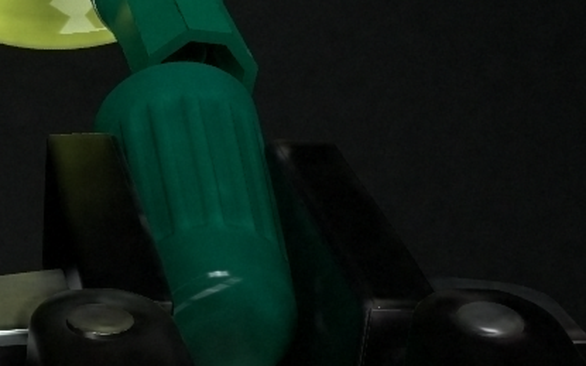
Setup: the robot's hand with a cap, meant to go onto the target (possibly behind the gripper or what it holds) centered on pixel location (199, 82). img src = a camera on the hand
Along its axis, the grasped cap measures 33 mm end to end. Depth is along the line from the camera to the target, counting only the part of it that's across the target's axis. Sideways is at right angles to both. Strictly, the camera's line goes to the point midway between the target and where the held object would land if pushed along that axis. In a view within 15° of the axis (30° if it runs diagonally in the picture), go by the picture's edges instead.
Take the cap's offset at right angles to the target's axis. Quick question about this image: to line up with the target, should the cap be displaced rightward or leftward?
It should be displaced rightward.

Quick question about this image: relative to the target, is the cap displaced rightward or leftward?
It's displaced leftward.

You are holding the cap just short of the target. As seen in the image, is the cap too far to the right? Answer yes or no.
No

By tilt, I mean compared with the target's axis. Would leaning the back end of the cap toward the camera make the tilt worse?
No

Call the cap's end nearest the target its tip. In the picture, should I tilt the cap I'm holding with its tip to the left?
Yes

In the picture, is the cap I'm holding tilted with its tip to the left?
No

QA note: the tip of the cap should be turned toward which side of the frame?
Left
